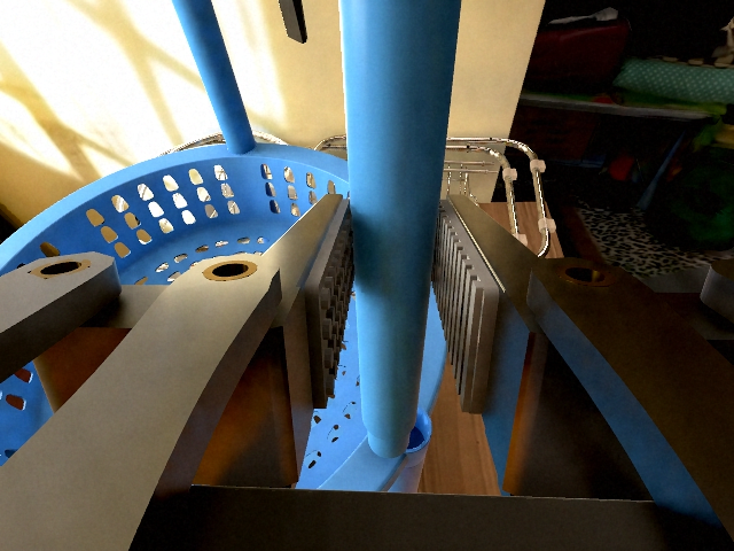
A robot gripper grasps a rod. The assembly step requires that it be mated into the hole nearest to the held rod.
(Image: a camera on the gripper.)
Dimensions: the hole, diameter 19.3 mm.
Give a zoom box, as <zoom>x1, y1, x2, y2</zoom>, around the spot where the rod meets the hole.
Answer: <zoom>270, 320, 490, 540</zoom>
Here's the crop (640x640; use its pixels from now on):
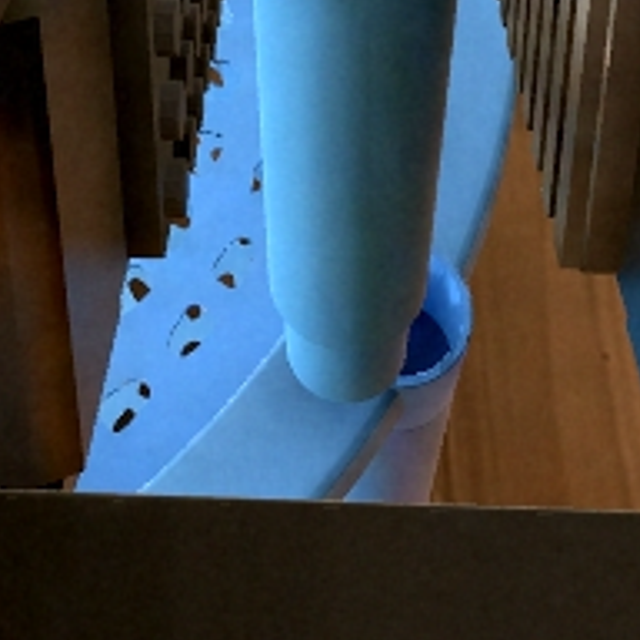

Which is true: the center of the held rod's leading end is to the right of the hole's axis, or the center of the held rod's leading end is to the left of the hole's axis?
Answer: left

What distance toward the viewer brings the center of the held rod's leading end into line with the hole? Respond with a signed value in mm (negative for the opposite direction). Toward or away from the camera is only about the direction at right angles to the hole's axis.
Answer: -8

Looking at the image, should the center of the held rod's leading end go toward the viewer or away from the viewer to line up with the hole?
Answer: away

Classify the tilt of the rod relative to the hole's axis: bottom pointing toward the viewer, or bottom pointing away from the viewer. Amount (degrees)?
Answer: toward, 13°

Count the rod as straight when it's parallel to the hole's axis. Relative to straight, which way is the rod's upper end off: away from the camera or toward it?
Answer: Its upper end is off away from the camera.

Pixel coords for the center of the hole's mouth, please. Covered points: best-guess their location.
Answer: (397, 309)

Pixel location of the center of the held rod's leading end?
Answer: (346, 346)

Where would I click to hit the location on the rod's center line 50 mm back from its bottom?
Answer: (351, 129)

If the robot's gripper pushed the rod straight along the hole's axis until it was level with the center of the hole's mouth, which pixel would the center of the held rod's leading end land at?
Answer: (346, 362)
